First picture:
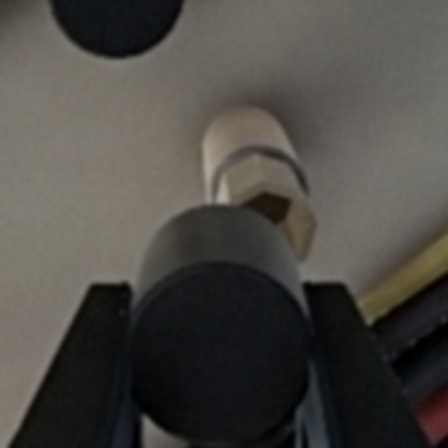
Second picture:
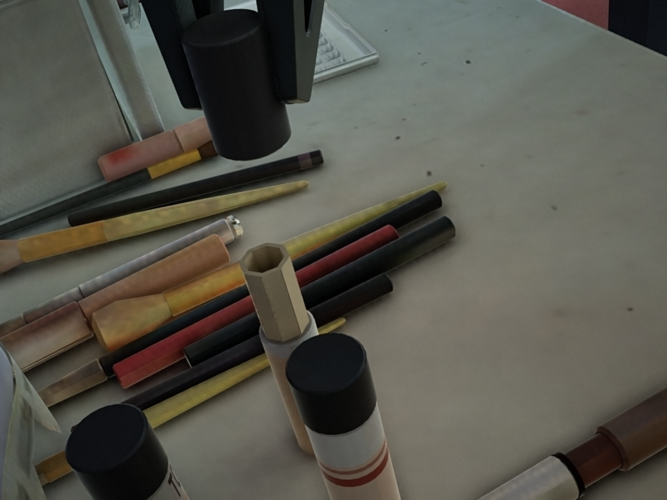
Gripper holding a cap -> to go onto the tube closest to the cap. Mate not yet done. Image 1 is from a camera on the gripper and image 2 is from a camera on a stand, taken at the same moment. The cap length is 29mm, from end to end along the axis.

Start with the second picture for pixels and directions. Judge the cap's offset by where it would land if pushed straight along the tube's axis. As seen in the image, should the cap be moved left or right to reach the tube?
Left

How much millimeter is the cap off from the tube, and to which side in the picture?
6.4 mm to the right

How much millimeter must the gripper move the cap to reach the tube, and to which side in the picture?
6.4 mm to the left

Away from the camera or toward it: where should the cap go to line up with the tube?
Away from it
